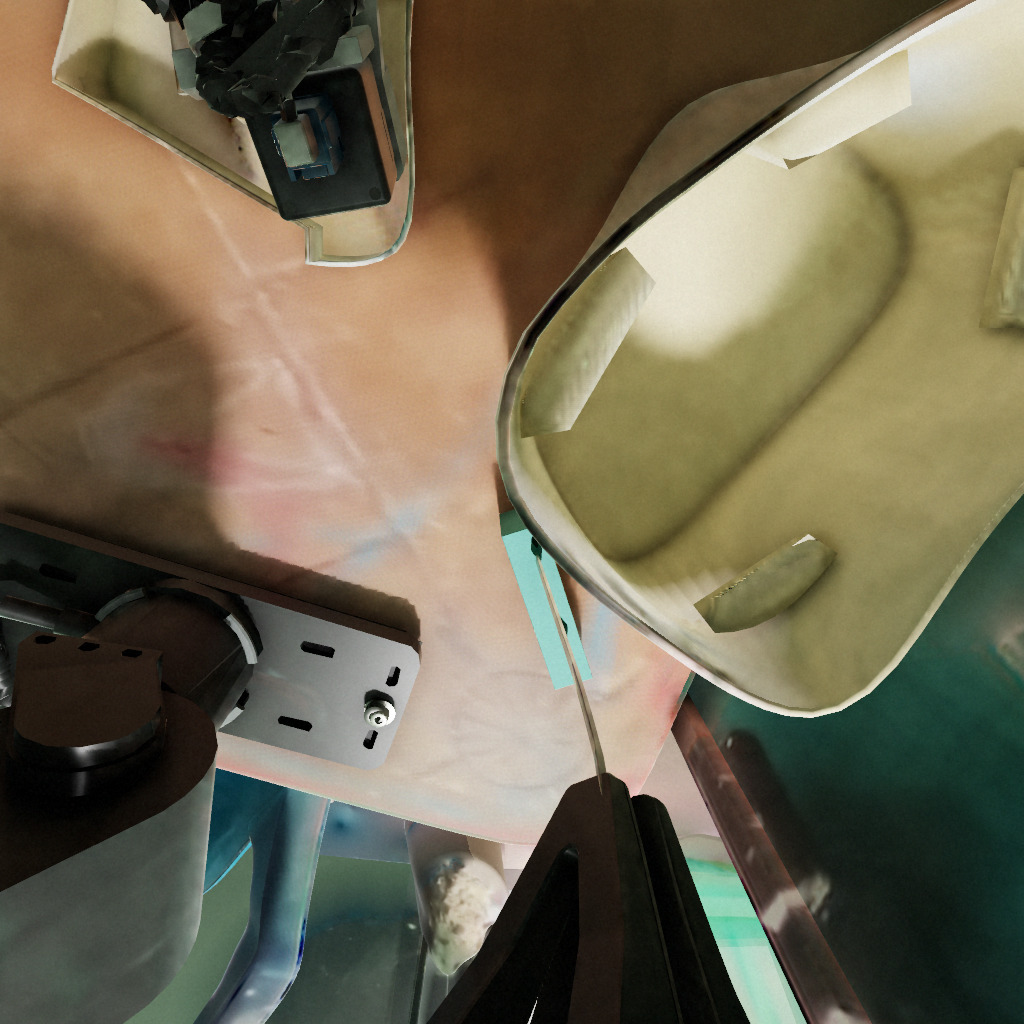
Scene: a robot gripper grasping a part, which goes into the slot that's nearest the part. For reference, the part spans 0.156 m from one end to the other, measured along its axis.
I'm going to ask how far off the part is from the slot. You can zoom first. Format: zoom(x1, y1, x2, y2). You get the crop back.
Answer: zoom(470, 500, 570, 600)
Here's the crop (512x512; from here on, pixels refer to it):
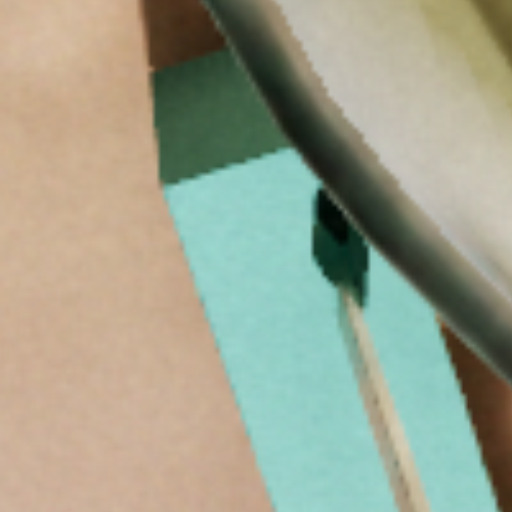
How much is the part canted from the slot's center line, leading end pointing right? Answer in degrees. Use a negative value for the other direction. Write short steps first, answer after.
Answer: Leading end at (348, 313)
30 mm back along its center line: (390, 456)
If it were straight, that would be at (386, 466)
The difference has a component of 5.9 px right
At about 14.14 px/mm, that's 5.9 / 14.14 = 0.4 mm
Its rear end leans asin(0.4 / 30) = 1° that way, so its leading end points left
So: -1
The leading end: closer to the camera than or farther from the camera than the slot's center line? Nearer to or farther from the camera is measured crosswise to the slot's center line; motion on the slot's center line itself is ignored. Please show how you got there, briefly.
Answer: Leading end at (348, 313), slot at (340, 250)
Gap along the axis ≈ 1.0 mm
Pushed straight in, it lands at (347, 308)
Its miss has a component of 57.8 px farther from the camera
Scale that way ≈ 11.71 px/mm
Offset = 57.8 / 11.71 = 4.9 mm
So: farther
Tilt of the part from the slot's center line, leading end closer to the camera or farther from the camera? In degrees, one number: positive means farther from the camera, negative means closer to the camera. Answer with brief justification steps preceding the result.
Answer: If it were straight, the part would be seen about 22° from end-on
It's seen about 21° from end-on
Its rear end leans 22 - 21 = 1° closer to the camera, so its leading end points farther from the camera
So: 1
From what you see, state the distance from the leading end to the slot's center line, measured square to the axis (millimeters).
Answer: 5.0
